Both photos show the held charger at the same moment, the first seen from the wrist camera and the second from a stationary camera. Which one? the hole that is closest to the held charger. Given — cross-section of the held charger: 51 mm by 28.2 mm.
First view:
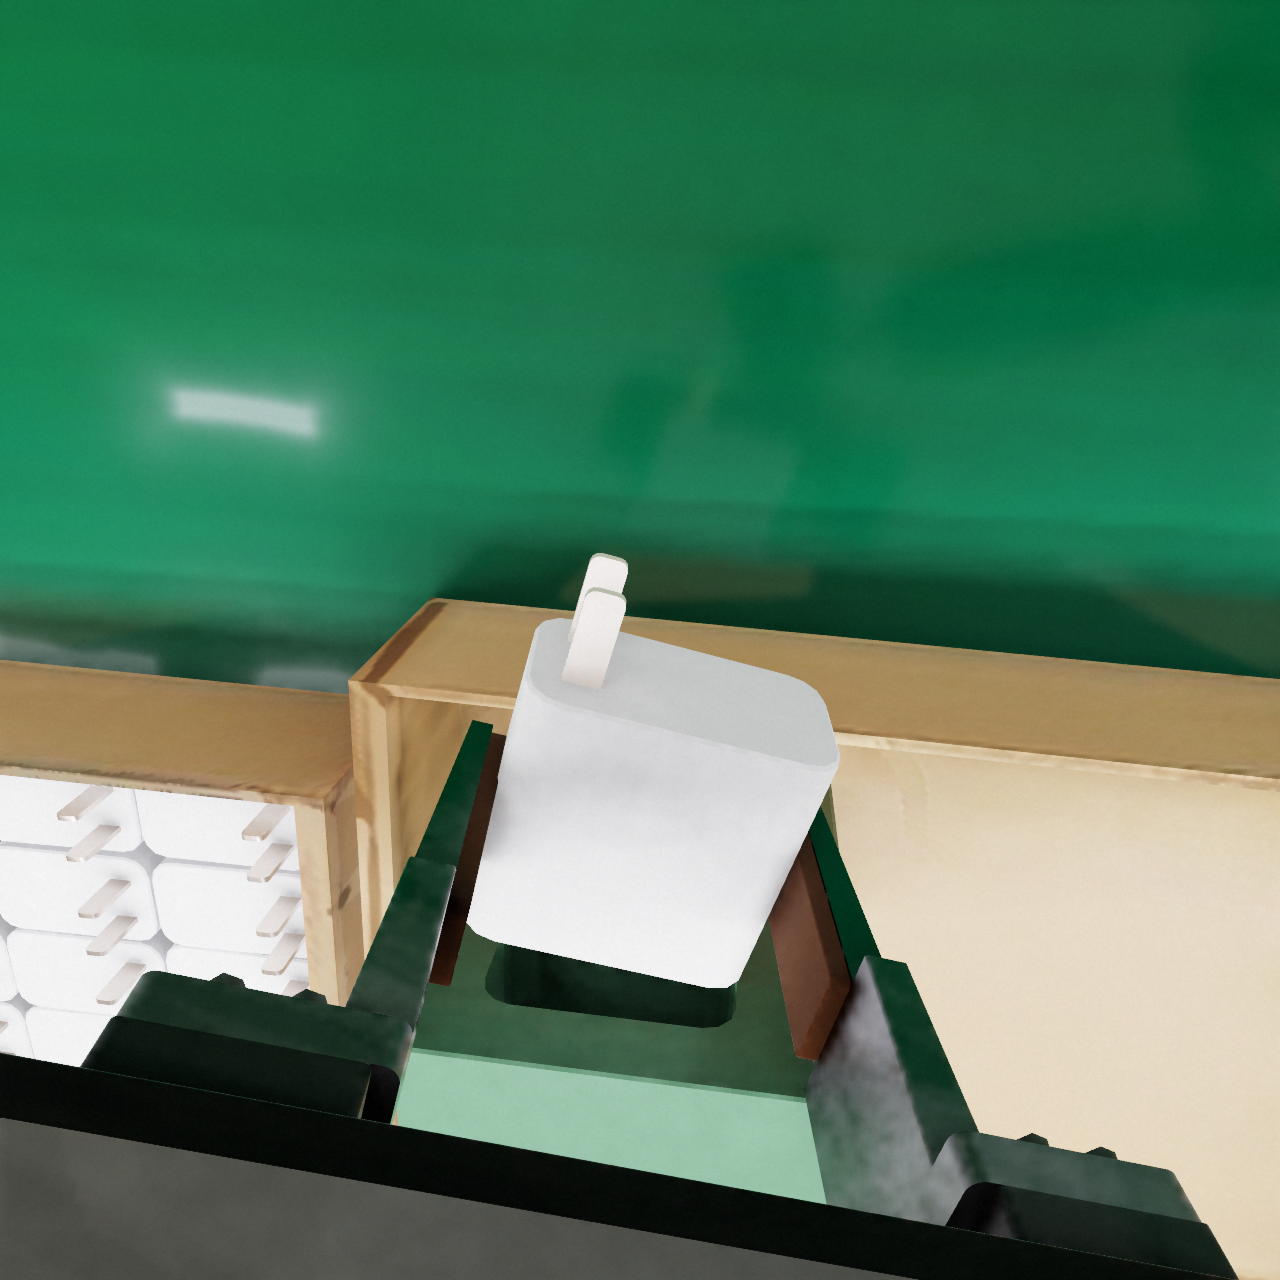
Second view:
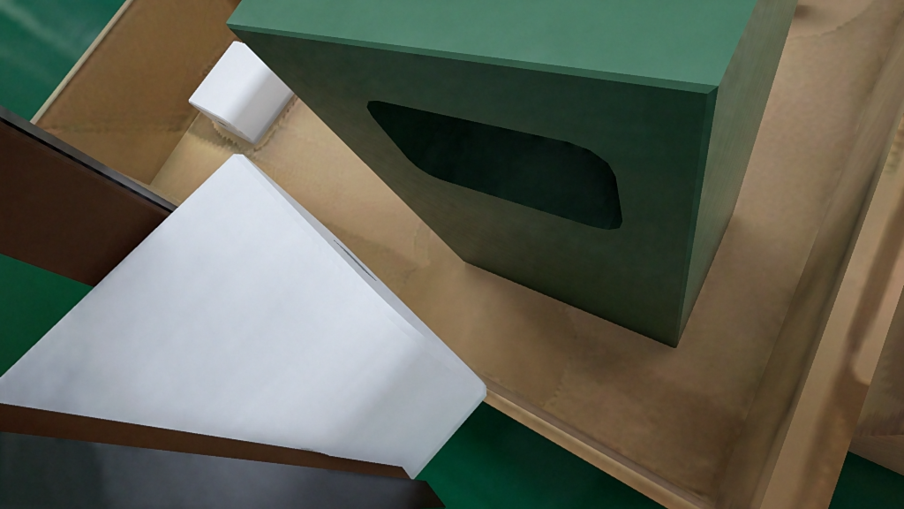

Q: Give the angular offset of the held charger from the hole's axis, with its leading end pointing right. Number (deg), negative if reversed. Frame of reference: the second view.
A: 14

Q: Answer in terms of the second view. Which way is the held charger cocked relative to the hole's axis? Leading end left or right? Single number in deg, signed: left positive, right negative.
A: -14

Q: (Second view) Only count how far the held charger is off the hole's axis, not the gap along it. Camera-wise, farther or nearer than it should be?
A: Nearer

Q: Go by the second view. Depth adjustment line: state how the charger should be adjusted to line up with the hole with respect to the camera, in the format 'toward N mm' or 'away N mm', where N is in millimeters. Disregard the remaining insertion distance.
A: away 16.4 mm

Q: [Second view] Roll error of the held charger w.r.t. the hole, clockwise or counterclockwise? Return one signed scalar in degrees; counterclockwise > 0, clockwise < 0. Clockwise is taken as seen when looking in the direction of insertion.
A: 7

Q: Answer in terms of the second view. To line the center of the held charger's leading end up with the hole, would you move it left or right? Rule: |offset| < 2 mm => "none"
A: Right

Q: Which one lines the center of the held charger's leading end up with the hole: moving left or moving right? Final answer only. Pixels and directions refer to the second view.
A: Right

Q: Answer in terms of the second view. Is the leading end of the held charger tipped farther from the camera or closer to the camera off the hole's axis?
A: Closer

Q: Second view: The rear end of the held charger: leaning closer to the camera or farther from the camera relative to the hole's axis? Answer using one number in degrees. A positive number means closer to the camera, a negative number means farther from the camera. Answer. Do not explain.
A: -4
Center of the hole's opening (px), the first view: (614, 967)
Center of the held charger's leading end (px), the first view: (604, 910)
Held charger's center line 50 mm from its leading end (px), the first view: (686, 685)
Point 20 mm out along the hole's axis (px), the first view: (618, 888)
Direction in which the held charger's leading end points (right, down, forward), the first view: [-0.28, 0.84, 0.46]
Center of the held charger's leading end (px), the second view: (354, 259)
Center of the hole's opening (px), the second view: (488, 165)
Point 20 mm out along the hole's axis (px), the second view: (440, 254)
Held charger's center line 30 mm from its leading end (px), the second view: (202, 416)
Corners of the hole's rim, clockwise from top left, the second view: (354, 95), (611, 151), (625, 236), (420, 173)
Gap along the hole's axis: 29.5 mm
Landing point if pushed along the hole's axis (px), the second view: (448, 96)
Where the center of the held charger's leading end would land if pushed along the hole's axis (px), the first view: (599, 1036)

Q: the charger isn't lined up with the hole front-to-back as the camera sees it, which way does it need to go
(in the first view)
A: back, away from the camera

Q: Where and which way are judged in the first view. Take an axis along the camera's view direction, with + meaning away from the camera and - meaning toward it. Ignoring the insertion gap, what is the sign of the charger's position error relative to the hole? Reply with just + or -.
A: -

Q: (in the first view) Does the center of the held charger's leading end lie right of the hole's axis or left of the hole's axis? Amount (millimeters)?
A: Left, 2.4 mm

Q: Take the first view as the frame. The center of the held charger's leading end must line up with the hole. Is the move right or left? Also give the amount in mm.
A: Right, 2.4 mm
